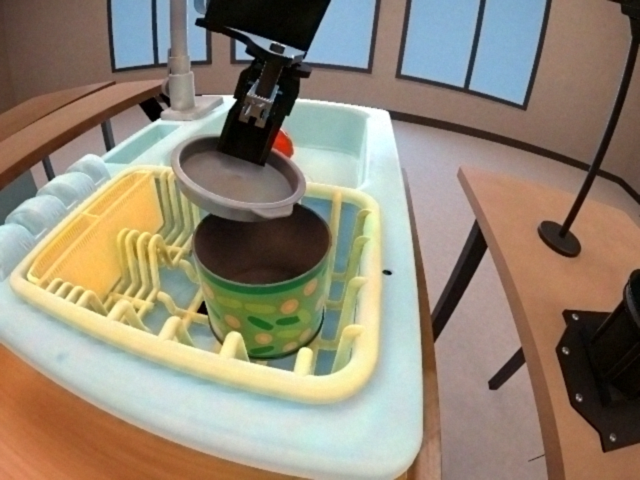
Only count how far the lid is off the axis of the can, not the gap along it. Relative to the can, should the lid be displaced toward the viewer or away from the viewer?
Toward the viewer
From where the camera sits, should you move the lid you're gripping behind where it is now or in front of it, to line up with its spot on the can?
In front
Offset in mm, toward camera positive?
-24.2 mm
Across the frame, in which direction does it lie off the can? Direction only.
left
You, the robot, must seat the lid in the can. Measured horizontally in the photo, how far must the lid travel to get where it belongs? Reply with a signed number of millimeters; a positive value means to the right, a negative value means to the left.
+10.4 mm
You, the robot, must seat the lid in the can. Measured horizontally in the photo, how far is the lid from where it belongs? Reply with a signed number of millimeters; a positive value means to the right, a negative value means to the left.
-10.4 mm
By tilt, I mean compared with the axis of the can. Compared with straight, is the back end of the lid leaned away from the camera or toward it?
Toward the camera
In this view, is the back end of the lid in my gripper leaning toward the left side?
No
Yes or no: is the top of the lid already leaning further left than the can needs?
no
